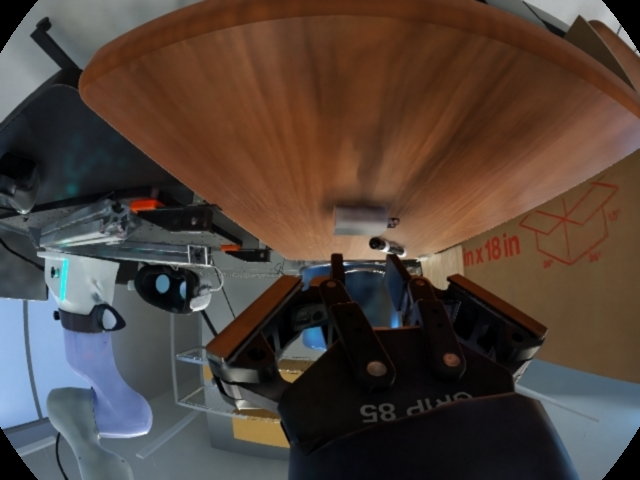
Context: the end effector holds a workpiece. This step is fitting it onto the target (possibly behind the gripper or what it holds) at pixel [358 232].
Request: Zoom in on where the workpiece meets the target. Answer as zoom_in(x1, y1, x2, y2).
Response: zoom_in(270, 140, 460, 330)
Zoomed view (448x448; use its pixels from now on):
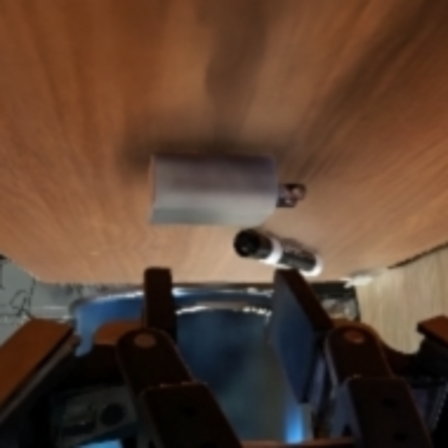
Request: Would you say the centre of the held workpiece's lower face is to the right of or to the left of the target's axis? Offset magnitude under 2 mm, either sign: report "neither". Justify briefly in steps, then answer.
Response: Leading end at [193, 307], target at [209, 219]
Gap along the axis ≈ 34.9 mm
Pushed straight on, it lands at [192, 219]
Its miss has a component of 17.2 px left
Scale that way ≈ 2.51 px/mm
Offset = 17.2 / 2.51 = 6.9 mm
Final answer: left
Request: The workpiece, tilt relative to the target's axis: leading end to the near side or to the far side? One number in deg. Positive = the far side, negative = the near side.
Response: +5
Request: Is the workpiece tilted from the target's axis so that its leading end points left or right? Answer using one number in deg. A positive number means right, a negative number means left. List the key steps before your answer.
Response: Leading end at [193, 307]
20 mm back along its center line: [194, 358]
If it were straight, that would be at [193, 358]
The difference has a component of 0.8 px right
At about 2.6 px/mm, that's 0.8 / 2.6 = 0.3 mm
Its rear end leans asin(0.3 / 20) = 1° that way, so its leading end points left
Final answer: -1
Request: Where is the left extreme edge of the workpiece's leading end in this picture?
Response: [69, 309]
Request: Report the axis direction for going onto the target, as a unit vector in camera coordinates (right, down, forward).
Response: [0.01, -0.98, 0.20]
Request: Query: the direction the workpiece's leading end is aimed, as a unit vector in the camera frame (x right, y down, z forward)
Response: [0.00, -0.96, 0.28]
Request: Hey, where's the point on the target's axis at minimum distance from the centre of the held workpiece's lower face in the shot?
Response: [211, 306]
